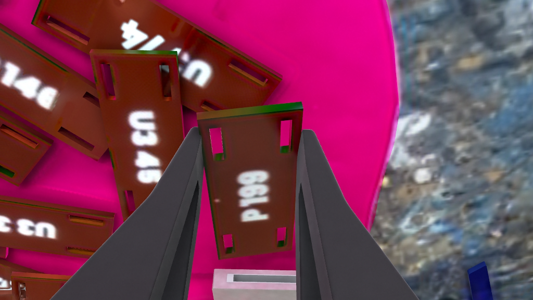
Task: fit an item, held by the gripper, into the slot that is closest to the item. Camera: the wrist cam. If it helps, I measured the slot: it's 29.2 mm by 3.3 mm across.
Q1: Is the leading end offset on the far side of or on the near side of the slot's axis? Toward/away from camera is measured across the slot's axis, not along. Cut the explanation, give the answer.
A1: Near side
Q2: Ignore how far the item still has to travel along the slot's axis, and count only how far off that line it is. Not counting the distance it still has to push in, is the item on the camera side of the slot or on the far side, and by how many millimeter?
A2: On the camera side, 1.9 mm.
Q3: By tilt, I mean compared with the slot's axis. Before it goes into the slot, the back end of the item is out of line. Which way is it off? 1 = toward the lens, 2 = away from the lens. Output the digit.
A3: 1
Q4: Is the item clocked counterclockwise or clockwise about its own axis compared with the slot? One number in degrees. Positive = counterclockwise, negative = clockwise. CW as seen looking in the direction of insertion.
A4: 10
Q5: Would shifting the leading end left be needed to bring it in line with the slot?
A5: No
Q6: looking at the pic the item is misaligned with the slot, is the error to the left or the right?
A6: to the left
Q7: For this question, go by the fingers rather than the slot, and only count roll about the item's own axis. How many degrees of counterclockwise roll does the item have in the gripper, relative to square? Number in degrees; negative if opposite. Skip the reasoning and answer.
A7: 10
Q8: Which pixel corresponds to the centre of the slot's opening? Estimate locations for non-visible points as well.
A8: (267, 278)
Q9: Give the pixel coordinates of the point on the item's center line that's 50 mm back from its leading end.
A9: (252, 176)
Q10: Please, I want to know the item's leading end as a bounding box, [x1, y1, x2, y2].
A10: [217, 244, 291, 259]
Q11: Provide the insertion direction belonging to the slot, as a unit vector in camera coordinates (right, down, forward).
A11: [0.01, 0.67, 0.74]
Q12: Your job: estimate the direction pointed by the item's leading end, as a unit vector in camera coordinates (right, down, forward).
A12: [0.00, 0.62, 0.78]
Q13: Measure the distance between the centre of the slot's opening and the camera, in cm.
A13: 23.0 cm
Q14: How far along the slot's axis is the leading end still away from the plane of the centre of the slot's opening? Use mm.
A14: 24.6 mm
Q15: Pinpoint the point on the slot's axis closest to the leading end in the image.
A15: (267, 247)
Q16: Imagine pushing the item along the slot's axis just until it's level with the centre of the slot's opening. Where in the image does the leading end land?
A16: (256, 283)
